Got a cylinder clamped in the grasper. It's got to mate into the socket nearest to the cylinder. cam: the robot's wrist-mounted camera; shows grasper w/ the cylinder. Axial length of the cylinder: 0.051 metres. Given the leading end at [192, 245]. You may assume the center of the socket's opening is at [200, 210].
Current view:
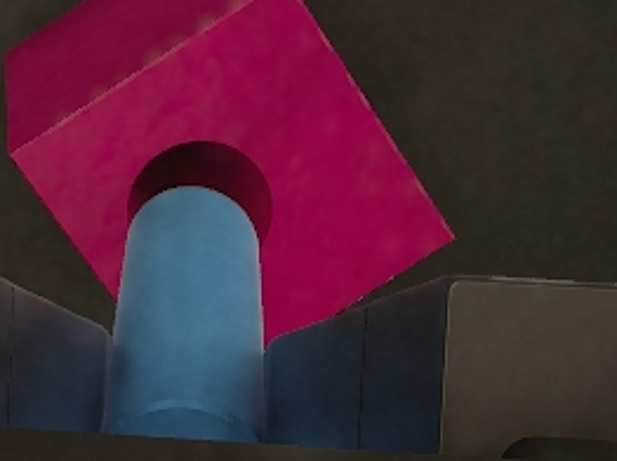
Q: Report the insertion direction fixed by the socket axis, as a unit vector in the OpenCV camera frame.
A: [-0.09, -0.25, 0.97]
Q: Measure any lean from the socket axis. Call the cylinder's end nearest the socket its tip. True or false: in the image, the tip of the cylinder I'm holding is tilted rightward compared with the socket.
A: True
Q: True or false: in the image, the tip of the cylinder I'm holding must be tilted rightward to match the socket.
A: False
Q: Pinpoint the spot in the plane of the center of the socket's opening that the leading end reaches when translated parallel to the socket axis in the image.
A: [167, 163]
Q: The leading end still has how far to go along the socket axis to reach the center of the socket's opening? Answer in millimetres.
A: 28.9 mm
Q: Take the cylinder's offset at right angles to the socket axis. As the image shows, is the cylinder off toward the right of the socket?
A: No
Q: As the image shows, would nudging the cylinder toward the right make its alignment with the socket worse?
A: No
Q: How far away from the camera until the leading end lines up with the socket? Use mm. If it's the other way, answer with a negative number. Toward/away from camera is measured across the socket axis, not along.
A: +8.2
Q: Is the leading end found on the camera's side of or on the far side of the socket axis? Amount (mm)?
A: 8.2 mm to the camera's side
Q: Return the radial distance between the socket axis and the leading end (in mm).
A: 8.6
